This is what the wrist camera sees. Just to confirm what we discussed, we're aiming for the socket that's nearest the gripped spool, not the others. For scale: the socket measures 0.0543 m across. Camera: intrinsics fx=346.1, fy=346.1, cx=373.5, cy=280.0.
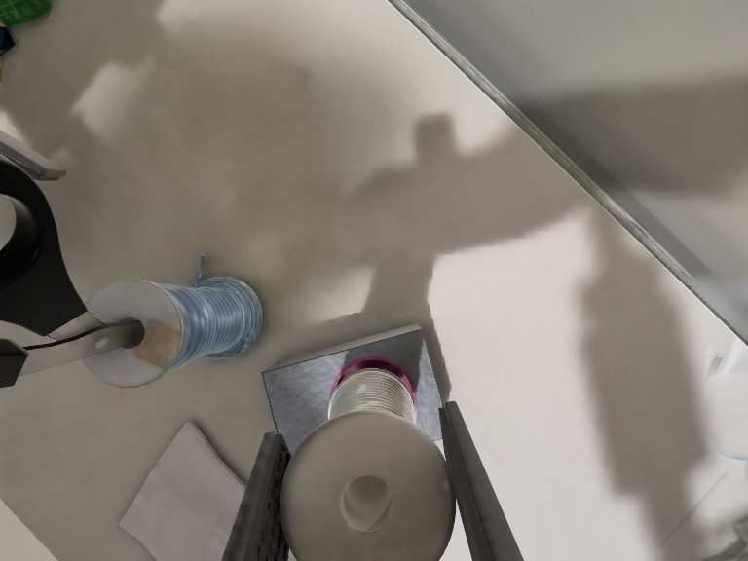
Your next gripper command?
Tilt the gripped spool's rear end 4.9° further from the camera, pivoting on its leading end. Move the gripped spool 1 mm to the right and 1 mm further from the camera. Then guide it straight in.
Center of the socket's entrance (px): [373, 400]
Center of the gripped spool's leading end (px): [372, 413]
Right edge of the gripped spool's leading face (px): [416, 414]
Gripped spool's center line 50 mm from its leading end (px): [370, 441]
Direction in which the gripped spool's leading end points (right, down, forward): [0.01, 0.12, 0.99]
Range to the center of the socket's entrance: 24.9 cm
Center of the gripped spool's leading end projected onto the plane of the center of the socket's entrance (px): [372, 399]
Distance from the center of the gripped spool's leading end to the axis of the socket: 1 mm
